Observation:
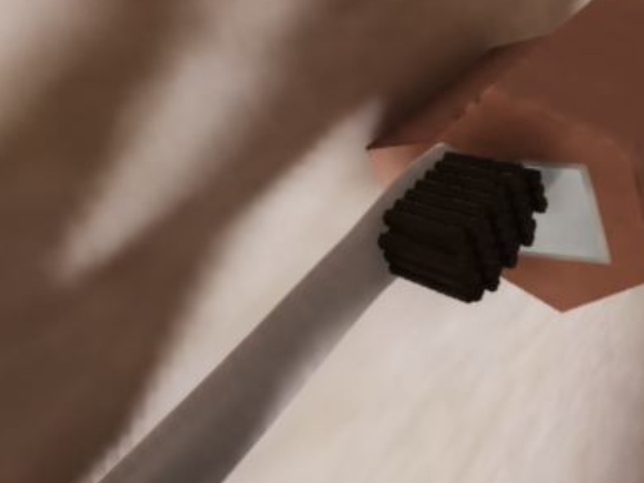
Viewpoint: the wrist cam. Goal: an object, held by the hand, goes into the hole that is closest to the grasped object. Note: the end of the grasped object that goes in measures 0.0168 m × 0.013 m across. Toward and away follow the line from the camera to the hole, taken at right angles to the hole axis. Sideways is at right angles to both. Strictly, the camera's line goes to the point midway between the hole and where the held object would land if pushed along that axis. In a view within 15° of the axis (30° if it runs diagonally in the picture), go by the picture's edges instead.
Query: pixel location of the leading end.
x=499, y=171

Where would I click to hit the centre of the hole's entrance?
x=530, y=210

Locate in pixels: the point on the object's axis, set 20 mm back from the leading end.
x=414, y=263

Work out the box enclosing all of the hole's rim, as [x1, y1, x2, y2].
[461, 162, 603, 261]

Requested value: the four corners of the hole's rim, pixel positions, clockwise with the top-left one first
x=461, y=162, x=579, y=165, x=603, y=261, x=490, y=247

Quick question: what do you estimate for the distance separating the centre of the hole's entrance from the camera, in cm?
10.1 cm

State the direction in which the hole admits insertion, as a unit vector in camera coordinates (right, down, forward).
[0.55, -0.51, 0.66]

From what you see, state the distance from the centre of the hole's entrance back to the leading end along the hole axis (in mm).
4.4 mm

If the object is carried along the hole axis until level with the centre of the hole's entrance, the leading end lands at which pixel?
x=514, y=156

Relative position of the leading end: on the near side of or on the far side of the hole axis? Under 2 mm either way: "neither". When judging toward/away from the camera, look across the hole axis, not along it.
near side

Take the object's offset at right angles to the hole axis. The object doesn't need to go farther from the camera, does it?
Yes, it does.

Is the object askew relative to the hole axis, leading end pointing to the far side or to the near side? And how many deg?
near side, 7°

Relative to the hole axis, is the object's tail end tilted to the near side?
no

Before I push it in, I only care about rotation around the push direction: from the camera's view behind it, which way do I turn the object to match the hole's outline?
Counterclockwise

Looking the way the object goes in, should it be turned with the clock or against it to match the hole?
Against it

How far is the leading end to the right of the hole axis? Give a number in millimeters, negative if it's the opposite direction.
-7.2
